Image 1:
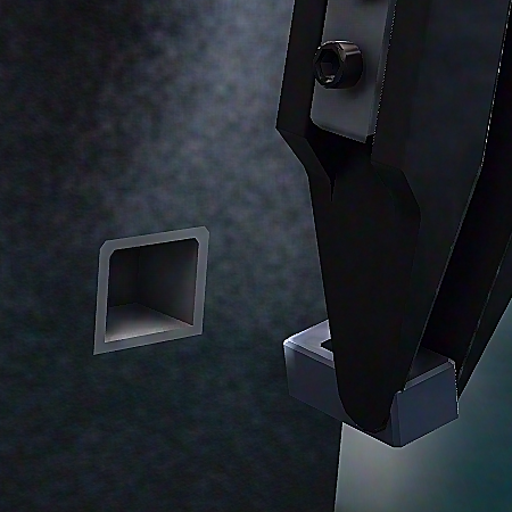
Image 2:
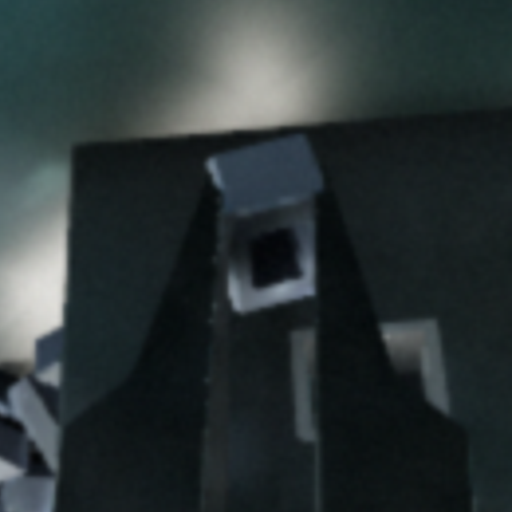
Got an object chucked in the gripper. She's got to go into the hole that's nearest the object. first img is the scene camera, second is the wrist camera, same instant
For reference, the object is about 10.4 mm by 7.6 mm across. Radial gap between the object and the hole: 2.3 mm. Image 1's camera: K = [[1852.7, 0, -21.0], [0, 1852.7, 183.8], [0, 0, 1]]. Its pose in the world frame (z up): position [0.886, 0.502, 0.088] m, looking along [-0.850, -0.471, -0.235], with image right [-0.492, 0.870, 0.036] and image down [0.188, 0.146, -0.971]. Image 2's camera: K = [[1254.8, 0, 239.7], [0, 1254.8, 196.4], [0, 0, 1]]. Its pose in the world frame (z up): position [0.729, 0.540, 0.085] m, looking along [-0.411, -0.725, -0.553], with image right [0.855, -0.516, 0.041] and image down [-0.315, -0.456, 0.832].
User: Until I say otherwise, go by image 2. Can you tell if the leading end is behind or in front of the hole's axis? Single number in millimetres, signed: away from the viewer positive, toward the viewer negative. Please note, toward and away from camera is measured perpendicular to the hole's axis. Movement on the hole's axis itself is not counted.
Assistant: 4.4
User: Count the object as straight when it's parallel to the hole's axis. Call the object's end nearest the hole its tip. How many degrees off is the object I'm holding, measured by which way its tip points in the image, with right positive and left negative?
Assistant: -3°
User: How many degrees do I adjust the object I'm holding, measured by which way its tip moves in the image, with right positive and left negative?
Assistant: 3°
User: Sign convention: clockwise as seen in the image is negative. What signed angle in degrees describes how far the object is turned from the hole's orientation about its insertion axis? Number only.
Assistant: 14
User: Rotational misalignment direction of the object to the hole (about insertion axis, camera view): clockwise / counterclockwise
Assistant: counterclockwise
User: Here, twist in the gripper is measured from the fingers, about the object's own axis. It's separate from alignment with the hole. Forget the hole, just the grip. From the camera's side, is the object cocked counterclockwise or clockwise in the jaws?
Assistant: counterclockwise
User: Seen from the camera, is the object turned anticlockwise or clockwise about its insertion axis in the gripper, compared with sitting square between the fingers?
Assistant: Anticlockwise
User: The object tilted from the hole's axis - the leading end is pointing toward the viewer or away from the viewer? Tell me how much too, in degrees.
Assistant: 1° toward
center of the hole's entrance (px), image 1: (152, 289)
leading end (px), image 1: (314, 351)
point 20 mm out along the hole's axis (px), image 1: (259, 331)
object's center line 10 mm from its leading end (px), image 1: (370, 377)
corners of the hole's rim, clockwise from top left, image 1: (110, 250), (199, 237), (192, 325), (104, 342)
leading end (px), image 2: (271, 276)
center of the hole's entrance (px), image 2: (368, 379)
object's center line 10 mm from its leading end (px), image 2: (269, 227)
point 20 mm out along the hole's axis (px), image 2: (366, 301)
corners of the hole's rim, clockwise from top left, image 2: (304, 339), (424, 330), (436, 421), (310, 430)
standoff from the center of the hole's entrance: 19.7 mm
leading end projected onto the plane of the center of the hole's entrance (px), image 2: (283, 354)
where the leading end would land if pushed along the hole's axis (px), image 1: (209, 309)
